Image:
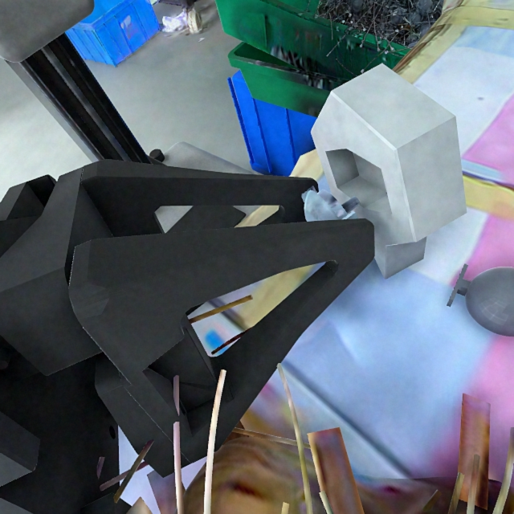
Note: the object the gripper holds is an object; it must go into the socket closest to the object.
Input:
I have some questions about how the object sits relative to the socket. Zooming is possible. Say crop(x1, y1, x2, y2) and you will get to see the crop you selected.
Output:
crop(270, 90, 470, 290)
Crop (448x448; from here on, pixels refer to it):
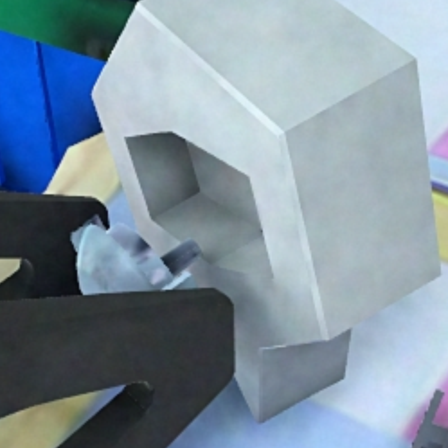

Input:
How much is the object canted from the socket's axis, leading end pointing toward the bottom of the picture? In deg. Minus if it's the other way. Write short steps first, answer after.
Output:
Leading end at [195, 247]
10 mm back along its center line: [141, 286]
If it were straight, that would be at [139, 278]
The difference has a component of 8.0 px toward the bottom of the picture
At about 6.58 px/mm, that's 8.0 / 6.58 = 1.2 mm
Its tail end leans asin(1.2 / 10) = 7° that way, so its leading end points toward the top of the picture
Answer: -7

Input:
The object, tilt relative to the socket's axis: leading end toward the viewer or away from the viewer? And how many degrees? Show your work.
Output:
Leading end at [195, 247]
10 mm back along its center line: [141, 286]
If it were straight, that would be at [139, 278]
The difference has a component of 2.1 px away from the viewer
At about 2.01 px/mm, that's 2.1 / 2.01 = 1.0 mm
Its tail end leans asin(1.0 / 10) = 6° that way, so its leading end points toward the viewer
Answer: 6 degrees toward

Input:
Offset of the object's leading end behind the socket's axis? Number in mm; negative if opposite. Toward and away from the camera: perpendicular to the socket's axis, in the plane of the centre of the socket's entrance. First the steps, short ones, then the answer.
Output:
Leading end at [195, 247], socket at [192, 201]
Gap along the axis ≈ 2.0 mm
Pushed straight in, it lands at [206, 240]
Its miss has a component of 5.9 px away from the viewer
Scale that way ≈ 2.72 px/mm
Offset = 5.9 / 2.72 = 2.2 mm
Answer: 2.2
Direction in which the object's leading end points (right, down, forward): [0.80, -0.59, -0.06]
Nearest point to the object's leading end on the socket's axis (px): [180, 207]
